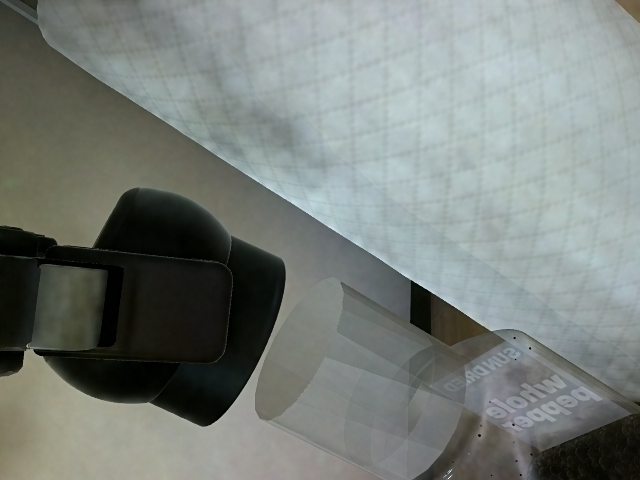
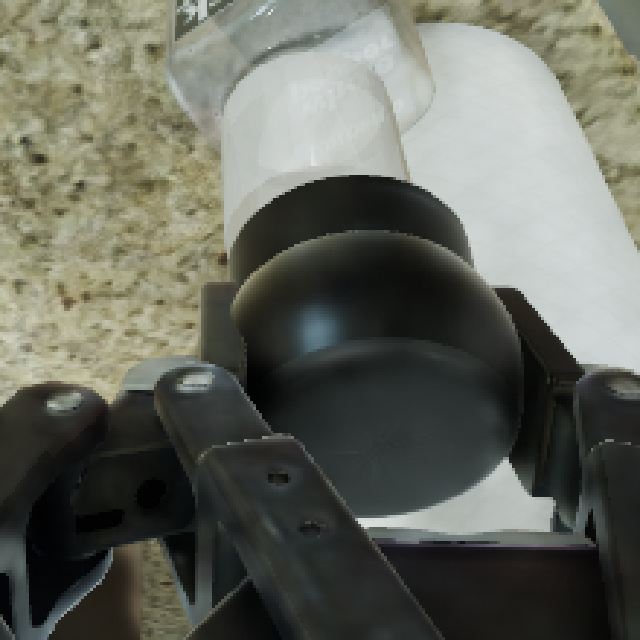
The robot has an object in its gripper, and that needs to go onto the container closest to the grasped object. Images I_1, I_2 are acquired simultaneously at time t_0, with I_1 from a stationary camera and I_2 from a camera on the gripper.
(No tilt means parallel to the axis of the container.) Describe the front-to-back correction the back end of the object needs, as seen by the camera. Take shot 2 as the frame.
Leaning away from the camera
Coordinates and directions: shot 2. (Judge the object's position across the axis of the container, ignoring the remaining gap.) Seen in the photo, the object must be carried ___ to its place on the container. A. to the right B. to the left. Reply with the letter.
B
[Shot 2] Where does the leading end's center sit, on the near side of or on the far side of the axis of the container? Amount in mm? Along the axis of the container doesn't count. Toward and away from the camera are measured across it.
Near side, 4.6 mm
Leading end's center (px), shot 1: (239, 338)
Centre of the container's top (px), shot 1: (296, 346)
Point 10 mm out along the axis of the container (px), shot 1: (265, 328)
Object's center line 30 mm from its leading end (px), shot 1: (133, 290)
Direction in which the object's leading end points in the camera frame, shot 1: [0.84, 0.45, 0.31]
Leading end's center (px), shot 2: (346, 270)
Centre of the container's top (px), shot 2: (321, 239)
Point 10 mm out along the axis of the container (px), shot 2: (326, 273)
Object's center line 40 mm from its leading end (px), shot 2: (372, 434)
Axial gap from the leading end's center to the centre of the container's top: 14.1 mm
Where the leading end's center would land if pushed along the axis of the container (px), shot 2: (339, 221)
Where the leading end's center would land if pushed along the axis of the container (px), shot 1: (284, 362)
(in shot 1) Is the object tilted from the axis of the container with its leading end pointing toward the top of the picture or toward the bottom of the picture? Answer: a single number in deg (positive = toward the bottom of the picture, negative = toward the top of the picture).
-3
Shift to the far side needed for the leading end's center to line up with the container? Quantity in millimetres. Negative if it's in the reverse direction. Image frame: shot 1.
-3.0
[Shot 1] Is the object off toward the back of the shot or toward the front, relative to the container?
Toward the back
